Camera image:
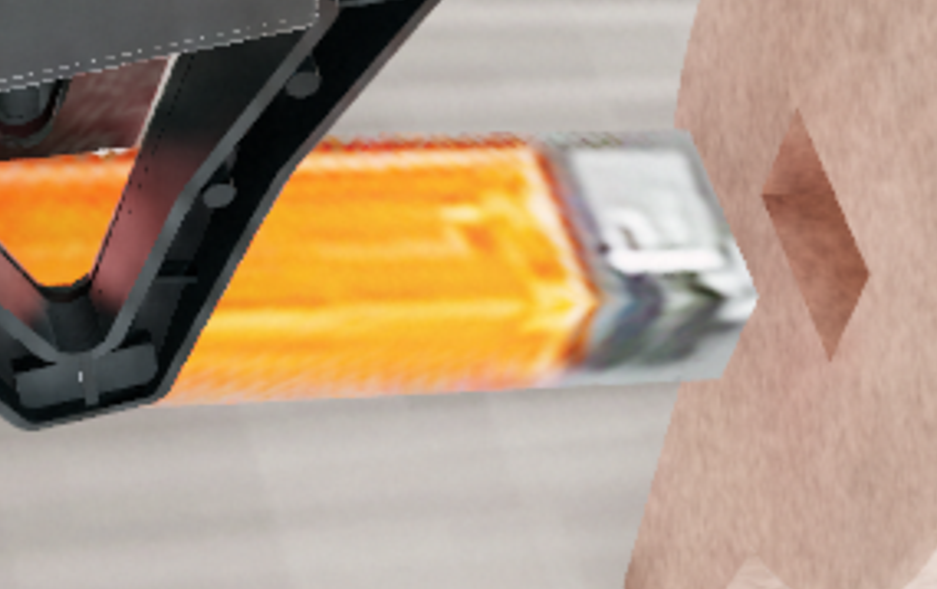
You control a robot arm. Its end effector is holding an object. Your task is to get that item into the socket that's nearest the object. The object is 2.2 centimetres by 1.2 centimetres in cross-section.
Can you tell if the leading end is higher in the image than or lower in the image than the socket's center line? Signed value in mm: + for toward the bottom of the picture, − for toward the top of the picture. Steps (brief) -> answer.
Leading end at (704, 253), socket at (813, 233)
Gap along the axis ≈ 12.5 mm
Pushed straight in, it lands at (820, 249)
Its miss has a component of 16.5 px toward the bottom of the picture
Scale that way ≈ 10.06 px/mm
Offset = 16.5 / 10.06 = 1.6 mm
So: 1.6
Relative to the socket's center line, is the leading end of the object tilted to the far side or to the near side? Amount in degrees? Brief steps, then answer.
Leading end at (704, 253)
50 mm back along its center line: (205, 268)
If it were straight, that would be at (201, 268)
The difference has a component of 3.4 px to the near side
At about 2.78 px/mm, that's 3.4 / 2.78 = 1.2 mm
Its back end leans asin(1.2 / 50) = 1° that way, so its leading end points to the far side
So: 1° to the far side
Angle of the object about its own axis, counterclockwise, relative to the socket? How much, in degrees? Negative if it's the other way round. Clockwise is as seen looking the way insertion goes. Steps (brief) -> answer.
Across its leading end, its midline runs from (671, 171) to (739, 338)
Matched to the socket, that would run from (670, 171) to (739, 338)
So it's rolled about 0°
So: 0
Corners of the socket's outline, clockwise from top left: (797, 106), (870, 275), (829, 362), (760, 194)
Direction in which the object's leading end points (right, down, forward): [0.90, -0.01, 0.43]
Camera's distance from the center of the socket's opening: 31.3 cm
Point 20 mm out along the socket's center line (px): (627, 238)
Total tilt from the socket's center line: 1°
